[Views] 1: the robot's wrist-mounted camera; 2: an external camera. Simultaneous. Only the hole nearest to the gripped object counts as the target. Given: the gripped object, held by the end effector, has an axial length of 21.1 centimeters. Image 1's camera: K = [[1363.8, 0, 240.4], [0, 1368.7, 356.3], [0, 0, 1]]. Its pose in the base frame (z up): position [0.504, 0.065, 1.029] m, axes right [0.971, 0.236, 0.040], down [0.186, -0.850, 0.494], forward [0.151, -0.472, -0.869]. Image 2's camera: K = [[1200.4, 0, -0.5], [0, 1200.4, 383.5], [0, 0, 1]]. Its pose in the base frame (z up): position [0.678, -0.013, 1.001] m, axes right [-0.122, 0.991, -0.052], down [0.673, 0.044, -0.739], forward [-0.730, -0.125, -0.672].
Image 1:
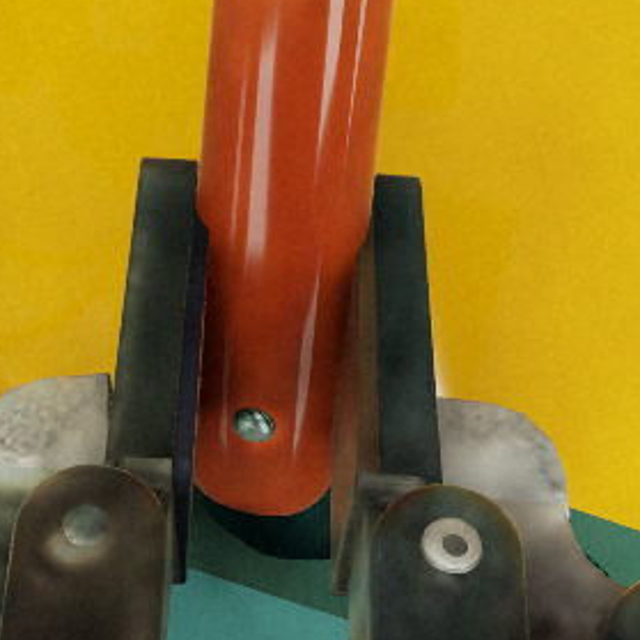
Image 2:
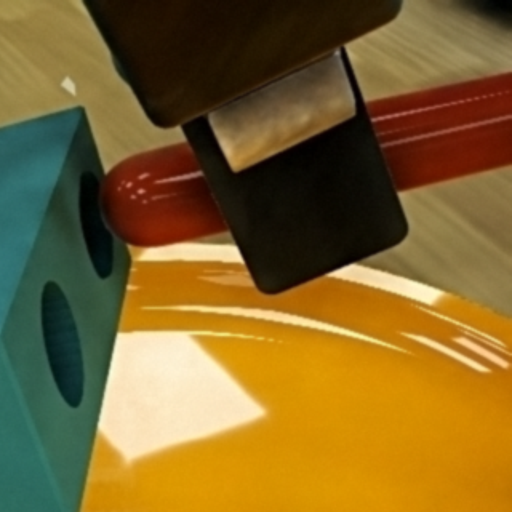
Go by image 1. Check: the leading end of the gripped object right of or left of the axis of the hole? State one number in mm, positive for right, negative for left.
-2.8

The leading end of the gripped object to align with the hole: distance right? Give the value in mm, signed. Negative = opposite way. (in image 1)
+2.8

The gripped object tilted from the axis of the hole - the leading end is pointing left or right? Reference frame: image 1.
Right

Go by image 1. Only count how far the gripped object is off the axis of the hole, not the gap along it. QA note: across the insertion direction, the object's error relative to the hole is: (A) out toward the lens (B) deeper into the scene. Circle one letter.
A

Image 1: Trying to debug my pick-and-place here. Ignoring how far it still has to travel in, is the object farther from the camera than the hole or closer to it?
Closer

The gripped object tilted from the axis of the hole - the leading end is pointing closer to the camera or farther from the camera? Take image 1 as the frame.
Closer

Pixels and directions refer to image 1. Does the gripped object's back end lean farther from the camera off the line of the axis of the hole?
Yes

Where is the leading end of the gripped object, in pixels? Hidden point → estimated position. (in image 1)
x=256, y=497

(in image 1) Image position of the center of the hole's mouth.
x=280, y=502

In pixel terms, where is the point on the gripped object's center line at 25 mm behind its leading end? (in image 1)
x=271, y=325

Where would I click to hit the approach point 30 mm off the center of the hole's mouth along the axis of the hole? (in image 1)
x=358, y=325

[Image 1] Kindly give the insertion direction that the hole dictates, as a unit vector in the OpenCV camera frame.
[-0.24, 0.66, 0.71]

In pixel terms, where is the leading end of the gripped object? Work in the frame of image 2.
x=100, y=210

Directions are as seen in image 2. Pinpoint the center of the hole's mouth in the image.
x=96, y=224

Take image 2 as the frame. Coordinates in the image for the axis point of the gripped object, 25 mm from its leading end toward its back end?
x=271, y=171

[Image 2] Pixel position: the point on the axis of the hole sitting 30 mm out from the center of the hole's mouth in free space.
x=308, y=174

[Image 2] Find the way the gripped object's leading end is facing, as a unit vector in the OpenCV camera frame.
[-0.97, 0.21, 0.10]

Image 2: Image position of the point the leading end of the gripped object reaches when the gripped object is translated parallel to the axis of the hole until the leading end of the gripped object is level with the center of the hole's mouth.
x=97, y=211

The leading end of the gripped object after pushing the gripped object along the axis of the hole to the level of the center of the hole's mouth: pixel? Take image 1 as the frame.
x=255, y=499

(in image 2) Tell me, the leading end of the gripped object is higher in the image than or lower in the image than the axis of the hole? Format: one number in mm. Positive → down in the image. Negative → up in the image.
-1.8

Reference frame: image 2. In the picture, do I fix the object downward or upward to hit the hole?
Fix it downward in the picture.
